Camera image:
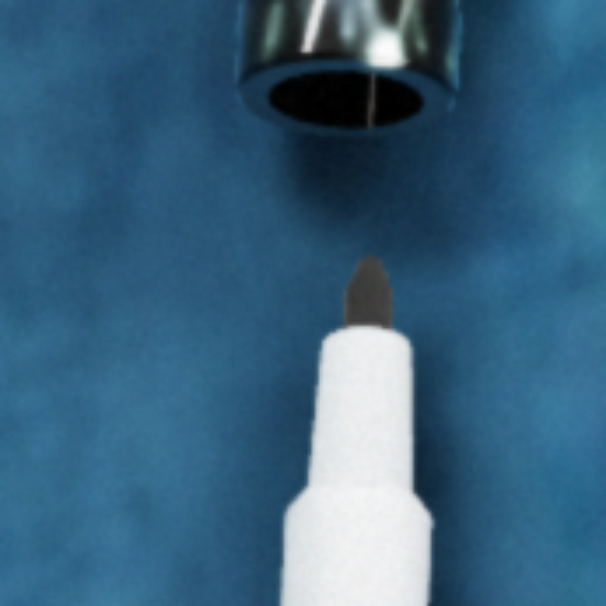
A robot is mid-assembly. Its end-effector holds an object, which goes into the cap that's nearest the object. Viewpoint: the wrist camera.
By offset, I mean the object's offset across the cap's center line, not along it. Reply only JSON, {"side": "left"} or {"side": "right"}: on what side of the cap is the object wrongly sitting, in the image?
{"side": "right"}

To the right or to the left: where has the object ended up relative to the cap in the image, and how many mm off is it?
To the right, 2.5 mm

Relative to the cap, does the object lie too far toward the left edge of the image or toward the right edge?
It lies too far toward the right edge.

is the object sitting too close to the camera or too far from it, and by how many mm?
too far from the camera, 2.1 mm

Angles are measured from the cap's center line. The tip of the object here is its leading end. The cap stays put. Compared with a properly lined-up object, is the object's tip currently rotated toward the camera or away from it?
The tip is rotated 11° away from the camera.
